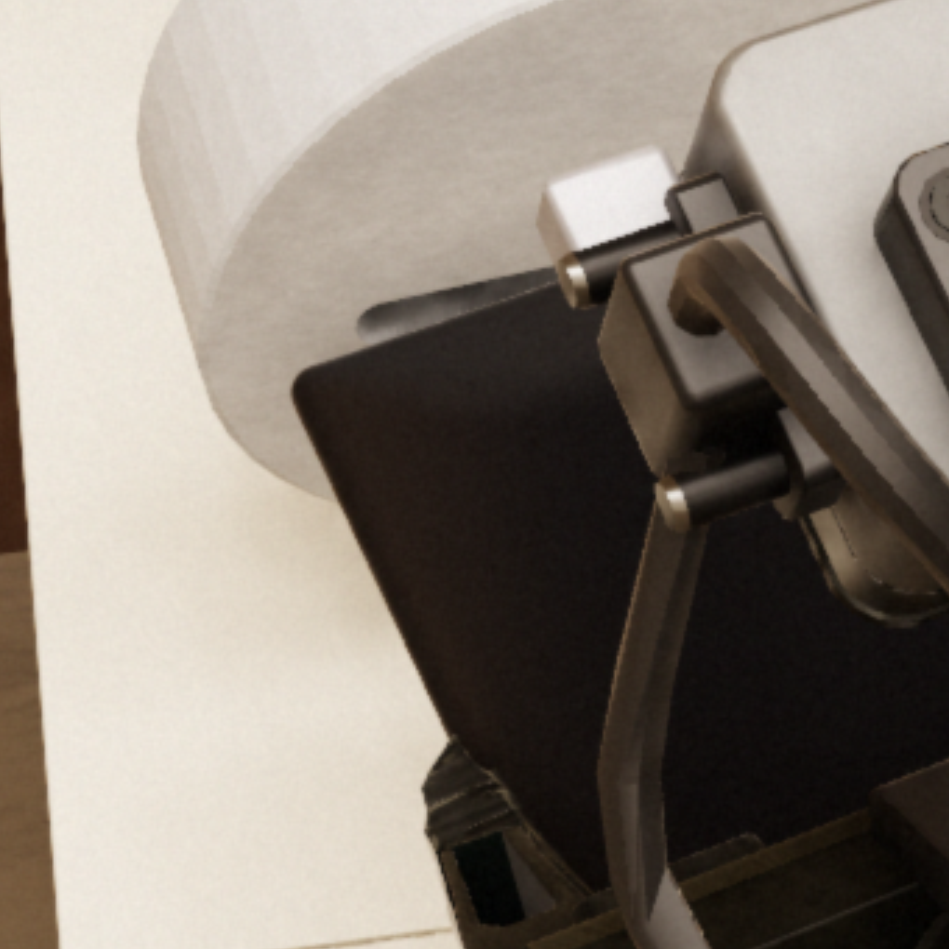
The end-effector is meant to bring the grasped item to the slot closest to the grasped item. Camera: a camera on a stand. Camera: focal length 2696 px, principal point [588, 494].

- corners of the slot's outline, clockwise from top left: [355, 308], [864, 197], [855, 238], [356, 348]
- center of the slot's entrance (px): [613, 272]
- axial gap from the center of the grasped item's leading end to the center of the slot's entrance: 11.6 mm
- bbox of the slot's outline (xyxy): [355, 197, 864, 348]

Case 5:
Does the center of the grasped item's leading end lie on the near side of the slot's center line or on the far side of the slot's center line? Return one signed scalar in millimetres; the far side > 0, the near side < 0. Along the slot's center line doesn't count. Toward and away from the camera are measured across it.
-18.3

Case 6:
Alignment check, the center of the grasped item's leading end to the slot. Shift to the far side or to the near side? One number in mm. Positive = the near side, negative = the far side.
-18.3

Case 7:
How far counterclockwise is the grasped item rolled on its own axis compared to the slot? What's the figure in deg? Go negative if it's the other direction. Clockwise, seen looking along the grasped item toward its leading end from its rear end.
3.0
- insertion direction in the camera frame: [-0.31, -0.80, 0.51]
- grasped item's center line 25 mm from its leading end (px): [616, 427]
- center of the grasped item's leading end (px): [542, 292]

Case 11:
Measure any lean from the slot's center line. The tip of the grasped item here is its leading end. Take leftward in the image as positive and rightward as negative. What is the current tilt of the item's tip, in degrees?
5.8°
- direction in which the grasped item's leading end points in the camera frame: [-0.40, -0.76, 0.51]
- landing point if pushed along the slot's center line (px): [518, 229]
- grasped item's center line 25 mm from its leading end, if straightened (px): [599, 435]
